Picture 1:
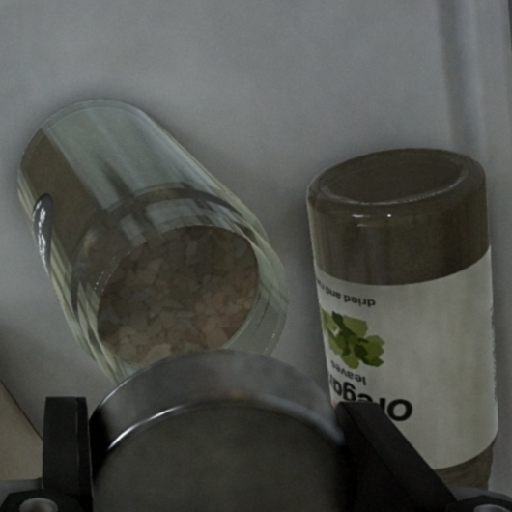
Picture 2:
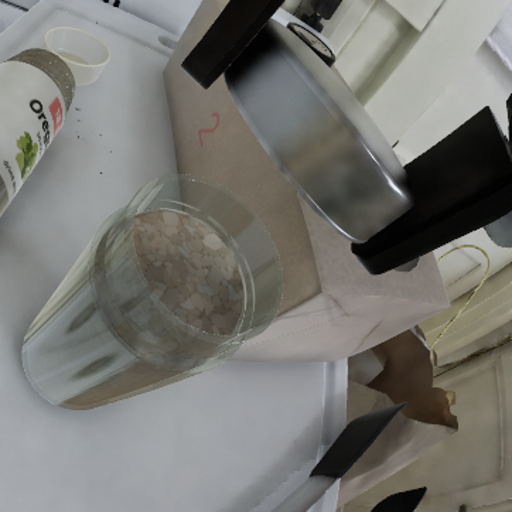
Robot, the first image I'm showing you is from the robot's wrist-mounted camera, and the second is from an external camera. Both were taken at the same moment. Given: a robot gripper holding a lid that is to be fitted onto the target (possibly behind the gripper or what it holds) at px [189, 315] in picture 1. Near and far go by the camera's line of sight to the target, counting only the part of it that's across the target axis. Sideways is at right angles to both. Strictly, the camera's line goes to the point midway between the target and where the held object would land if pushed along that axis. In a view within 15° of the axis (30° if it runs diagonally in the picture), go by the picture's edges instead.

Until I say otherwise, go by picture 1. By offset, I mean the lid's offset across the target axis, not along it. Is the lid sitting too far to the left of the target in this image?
Yes
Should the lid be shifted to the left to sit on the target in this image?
No
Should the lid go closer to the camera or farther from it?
Closer
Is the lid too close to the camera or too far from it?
Too far
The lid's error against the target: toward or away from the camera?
Away
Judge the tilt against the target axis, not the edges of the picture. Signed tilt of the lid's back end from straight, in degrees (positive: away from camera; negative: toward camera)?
+3°
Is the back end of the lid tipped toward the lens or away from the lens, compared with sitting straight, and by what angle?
Away from the lens, 3°
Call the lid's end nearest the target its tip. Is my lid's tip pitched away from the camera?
No.
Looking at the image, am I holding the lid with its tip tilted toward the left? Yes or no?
No
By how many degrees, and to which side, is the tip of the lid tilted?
11° to the right
